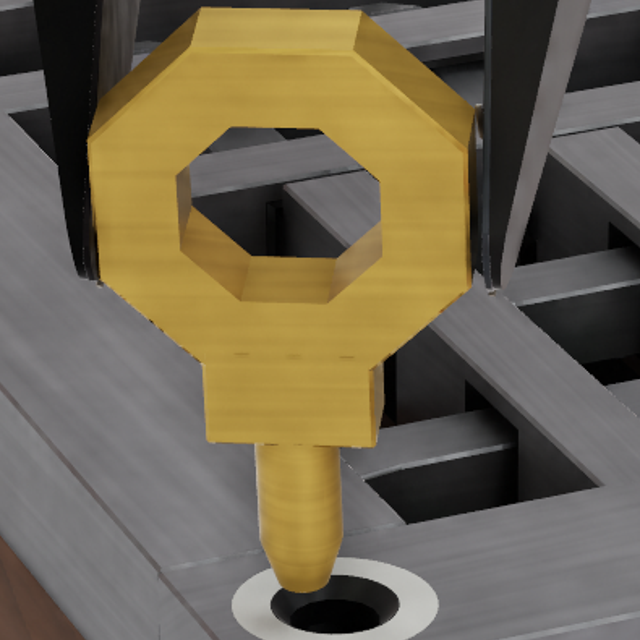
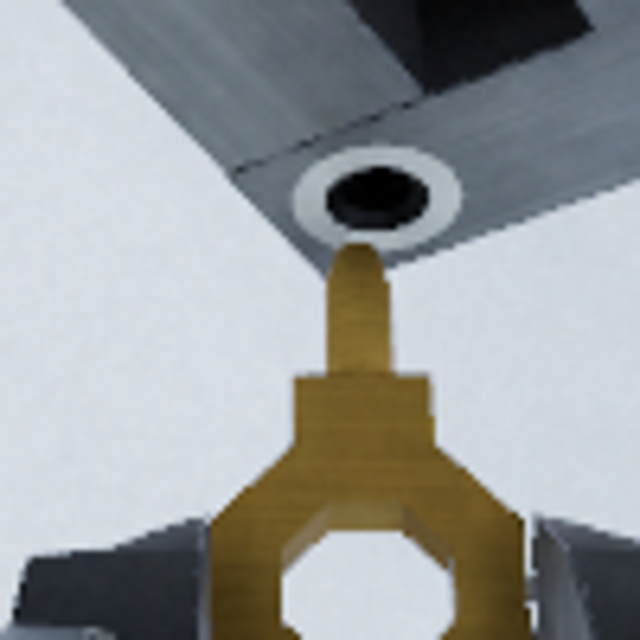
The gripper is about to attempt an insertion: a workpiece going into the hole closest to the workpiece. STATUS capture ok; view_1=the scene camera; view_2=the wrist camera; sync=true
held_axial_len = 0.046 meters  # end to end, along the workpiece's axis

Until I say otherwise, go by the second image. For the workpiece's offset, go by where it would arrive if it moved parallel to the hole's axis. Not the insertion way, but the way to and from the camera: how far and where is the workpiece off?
2.8 mm too far from the camera
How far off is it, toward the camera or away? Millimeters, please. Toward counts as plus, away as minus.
-2.8 mm
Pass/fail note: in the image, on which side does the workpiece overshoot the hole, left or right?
Left
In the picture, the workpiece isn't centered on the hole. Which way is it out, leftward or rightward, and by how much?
Leftward, 2.1 mm
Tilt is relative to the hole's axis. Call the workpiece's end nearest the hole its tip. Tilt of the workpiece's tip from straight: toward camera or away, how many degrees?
Toward, 8°
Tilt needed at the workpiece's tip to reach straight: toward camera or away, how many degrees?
Away, 8°
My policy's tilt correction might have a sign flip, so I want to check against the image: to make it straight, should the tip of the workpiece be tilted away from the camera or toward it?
The tip should be tilted away from the camera.
